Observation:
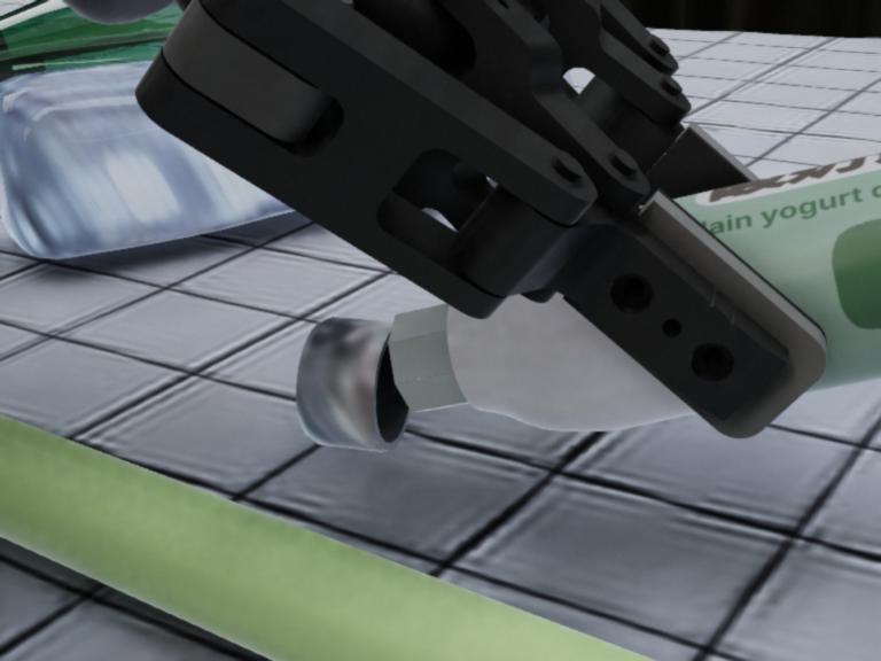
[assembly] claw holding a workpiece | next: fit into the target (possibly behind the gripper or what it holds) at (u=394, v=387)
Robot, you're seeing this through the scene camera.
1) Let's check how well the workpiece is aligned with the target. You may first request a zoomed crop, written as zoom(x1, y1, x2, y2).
zoom(300, 190, 600, 490)
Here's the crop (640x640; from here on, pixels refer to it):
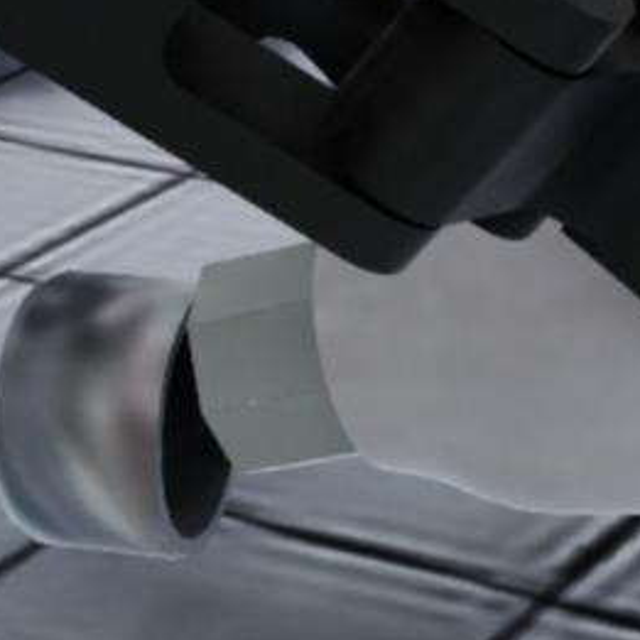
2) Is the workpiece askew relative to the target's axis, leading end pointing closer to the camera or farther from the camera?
farther
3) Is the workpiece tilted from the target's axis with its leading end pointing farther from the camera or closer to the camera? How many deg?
7° farther
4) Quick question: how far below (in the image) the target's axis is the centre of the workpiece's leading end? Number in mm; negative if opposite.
-5
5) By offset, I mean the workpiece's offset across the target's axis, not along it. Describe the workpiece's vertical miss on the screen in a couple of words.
Too far up
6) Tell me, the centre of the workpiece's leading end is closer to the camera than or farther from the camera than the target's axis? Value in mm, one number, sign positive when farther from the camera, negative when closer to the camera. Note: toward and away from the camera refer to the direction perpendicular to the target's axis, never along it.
-3
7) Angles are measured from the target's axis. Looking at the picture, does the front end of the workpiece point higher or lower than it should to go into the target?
lower
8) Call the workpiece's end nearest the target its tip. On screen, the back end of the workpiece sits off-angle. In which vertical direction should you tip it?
Down
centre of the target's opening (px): [200, 421]
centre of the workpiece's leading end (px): [236, 369]
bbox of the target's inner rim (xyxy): [161, 302, 236, 539]
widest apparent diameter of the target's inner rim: 238 px
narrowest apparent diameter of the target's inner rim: 72 px
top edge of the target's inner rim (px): [212, 301]
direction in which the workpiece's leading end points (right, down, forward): [-0.91, 0.19, 0.36]
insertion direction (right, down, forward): [-0.96, -0.08, 0.27]
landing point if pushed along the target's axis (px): [196, 365]
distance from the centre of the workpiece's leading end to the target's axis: 6 mm
